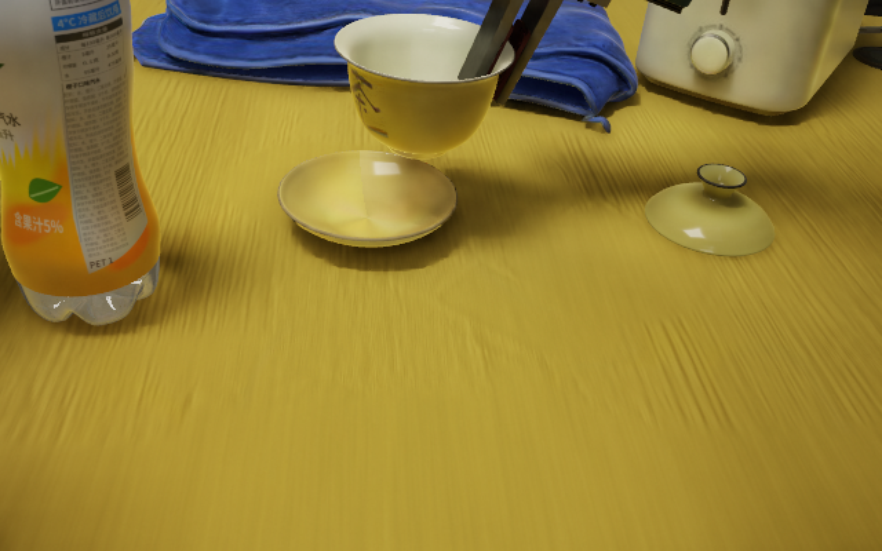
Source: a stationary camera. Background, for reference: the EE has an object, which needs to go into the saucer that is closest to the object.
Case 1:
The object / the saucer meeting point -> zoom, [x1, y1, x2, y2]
[210, 0, 690, 480]
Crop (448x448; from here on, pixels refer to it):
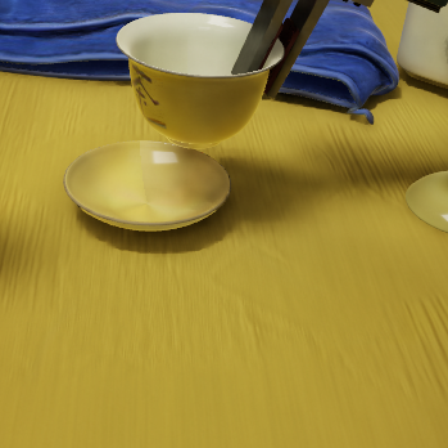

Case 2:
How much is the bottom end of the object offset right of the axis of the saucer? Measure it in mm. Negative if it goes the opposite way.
25

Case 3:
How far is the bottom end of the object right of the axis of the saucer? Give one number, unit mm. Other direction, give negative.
25

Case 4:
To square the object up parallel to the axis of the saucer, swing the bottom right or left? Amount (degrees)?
Right, 1 degree

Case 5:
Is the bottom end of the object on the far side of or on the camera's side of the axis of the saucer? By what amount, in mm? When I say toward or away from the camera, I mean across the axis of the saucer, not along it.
Far side, 11 mm

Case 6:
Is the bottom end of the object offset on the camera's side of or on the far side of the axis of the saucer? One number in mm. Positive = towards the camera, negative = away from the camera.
-11

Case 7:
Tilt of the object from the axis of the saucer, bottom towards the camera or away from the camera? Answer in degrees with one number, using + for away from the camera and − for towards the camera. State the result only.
0

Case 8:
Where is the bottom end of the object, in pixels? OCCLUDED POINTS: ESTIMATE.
(194, 135)

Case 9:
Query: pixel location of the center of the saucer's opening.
(148, 178)

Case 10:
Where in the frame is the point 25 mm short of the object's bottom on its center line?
(197, 94)

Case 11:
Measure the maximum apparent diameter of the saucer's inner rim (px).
160 px

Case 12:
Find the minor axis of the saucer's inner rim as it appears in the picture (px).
79 px

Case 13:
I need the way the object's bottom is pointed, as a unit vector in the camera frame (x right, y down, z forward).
[-0.08, 0.81, 0.58]

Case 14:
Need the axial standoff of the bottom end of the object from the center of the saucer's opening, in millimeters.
24 mm

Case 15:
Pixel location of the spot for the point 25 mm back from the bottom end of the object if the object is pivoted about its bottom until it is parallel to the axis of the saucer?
(196, 94)

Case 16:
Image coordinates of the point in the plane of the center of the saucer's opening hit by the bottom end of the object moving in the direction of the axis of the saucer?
(191, 171)
